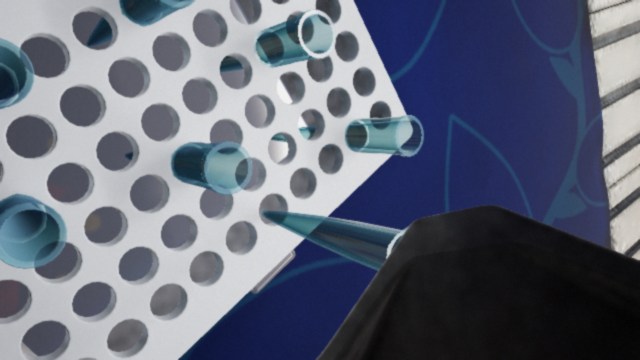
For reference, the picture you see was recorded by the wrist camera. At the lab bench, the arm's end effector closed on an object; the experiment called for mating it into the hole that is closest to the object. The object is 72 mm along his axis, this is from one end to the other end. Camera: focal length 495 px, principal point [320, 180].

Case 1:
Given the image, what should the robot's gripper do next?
Swing the object's back end 5° farther from the camera, pivoting on its leading end. Shift the object 0.0023 m farther from the camera. Then guide it straight in.
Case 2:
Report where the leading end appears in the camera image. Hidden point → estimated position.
[265, 213]
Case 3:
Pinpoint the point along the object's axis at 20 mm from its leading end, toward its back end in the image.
[305, 225]
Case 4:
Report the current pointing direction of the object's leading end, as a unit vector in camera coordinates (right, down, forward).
[-0.50, -0.06, 0.86]
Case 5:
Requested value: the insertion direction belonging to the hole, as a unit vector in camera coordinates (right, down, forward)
[-0.58, -0.06, 0.81]
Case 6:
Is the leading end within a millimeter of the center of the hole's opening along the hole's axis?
yes
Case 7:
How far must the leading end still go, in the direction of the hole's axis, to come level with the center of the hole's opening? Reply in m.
0.0002 m
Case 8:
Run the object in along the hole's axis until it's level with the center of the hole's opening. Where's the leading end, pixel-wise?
[264, 213]
